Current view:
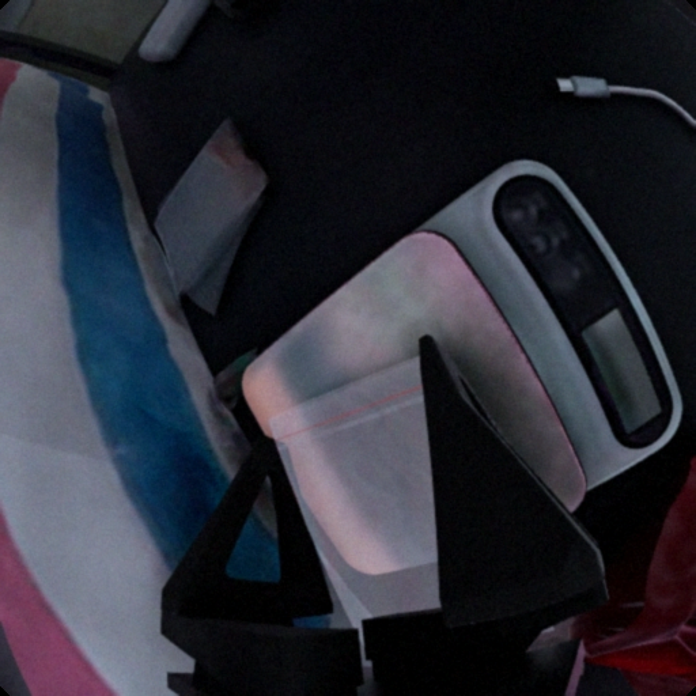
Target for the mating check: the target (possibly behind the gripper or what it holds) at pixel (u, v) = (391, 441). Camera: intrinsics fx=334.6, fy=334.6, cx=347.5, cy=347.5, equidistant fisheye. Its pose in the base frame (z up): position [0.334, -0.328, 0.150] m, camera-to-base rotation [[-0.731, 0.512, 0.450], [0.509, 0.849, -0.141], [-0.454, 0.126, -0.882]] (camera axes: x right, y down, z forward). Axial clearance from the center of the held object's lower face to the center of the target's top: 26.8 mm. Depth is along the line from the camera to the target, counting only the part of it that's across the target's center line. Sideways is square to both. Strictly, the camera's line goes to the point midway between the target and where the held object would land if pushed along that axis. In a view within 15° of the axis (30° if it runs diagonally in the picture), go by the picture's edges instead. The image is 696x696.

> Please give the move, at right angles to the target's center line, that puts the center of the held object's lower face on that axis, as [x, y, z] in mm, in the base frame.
[-1.5, -24.3, 0.0]
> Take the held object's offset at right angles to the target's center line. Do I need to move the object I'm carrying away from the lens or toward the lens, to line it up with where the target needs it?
I need to move it toward the lens.
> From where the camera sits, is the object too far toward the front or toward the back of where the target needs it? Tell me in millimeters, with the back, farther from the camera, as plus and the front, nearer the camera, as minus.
+12.6 mm
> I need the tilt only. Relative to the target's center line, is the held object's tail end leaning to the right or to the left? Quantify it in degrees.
12° left
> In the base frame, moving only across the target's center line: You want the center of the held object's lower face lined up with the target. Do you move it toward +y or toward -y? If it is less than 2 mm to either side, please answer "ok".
-y
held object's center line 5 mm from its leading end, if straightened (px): (390, 535)
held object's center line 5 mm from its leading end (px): (389, 532)
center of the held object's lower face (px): (395, 527)
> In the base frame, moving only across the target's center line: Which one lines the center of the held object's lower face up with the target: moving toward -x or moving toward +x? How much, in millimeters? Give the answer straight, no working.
1.5 mm -x
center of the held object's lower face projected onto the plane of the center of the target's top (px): (417, 490)
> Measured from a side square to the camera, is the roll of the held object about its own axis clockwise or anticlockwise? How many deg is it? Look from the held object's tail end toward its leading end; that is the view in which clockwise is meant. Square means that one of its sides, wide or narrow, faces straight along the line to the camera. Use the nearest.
21° clockwise
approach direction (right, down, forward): [0.45, -0.13, 0.88]
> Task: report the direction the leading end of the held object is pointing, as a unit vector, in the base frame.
[0.03, 0.24, -0.97]
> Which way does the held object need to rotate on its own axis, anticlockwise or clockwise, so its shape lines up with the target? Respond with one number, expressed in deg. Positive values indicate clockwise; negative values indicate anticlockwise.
-1
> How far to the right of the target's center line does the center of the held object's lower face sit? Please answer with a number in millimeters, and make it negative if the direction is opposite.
20.8
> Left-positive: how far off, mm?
-20.8 mm
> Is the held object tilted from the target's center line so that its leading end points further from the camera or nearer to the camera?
further
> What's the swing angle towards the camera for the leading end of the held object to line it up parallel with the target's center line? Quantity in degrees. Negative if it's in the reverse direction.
8
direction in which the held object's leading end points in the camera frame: [0.54, 0.10, 0.83]
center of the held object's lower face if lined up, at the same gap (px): (363, 470)
